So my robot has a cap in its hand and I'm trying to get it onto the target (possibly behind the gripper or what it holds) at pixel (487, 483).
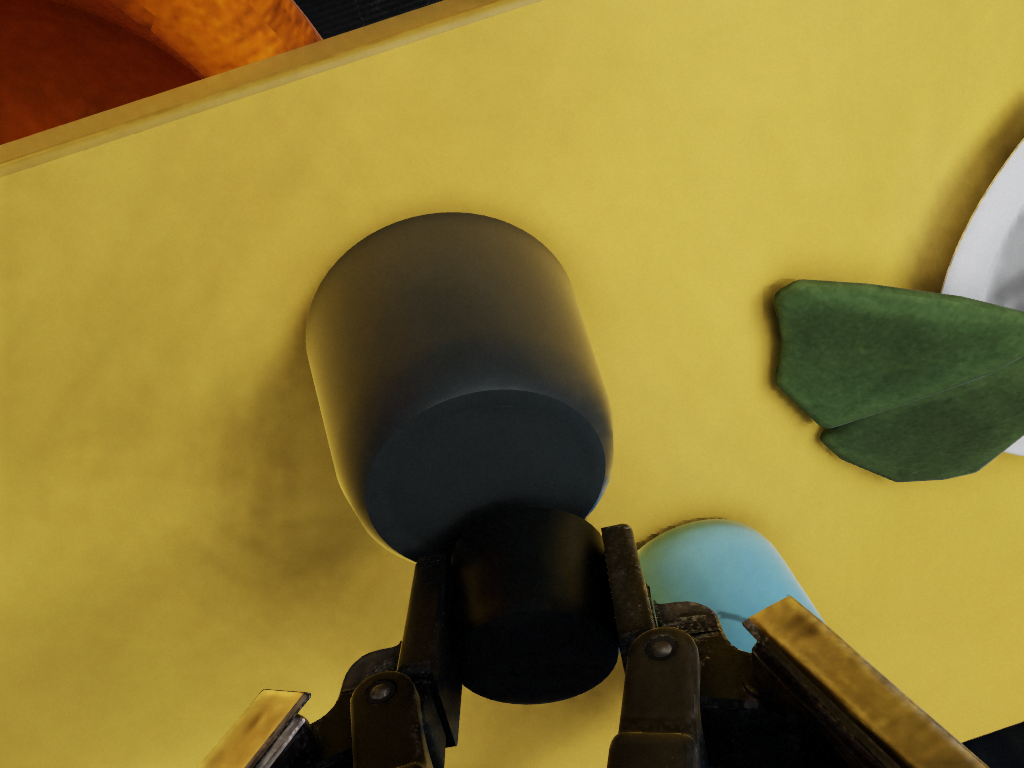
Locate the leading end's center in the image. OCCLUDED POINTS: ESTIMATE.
(529, 560)
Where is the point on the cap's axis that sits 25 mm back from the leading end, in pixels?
(536, 653)
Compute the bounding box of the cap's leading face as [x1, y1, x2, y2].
[451, 507, 606, 606]
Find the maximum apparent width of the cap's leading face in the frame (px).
156 px
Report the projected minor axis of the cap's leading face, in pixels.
99 px
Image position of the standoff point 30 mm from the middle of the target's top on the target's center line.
(513, 582)
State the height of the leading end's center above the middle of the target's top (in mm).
6.3 mm
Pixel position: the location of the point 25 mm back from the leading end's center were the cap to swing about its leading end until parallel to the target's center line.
(553, 646)
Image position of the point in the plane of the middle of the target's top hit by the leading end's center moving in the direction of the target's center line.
(523, 541)
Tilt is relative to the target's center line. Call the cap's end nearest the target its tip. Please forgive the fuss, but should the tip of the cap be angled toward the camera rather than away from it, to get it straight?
No
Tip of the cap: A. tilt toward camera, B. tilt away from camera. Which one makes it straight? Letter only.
B
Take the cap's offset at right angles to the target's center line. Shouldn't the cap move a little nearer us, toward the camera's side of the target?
Yes
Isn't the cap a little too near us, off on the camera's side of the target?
No
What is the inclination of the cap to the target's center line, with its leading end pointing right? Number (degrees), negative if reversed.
9
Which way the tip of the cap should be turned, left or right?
It should be turned to the left.
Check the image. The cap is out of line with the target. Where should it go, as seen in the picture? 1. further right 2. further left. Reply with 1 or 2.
2
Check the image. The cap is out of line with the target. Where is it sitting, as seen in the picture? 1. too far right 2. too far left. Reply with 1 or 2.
1
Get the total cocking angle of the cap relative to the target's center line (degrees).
9°
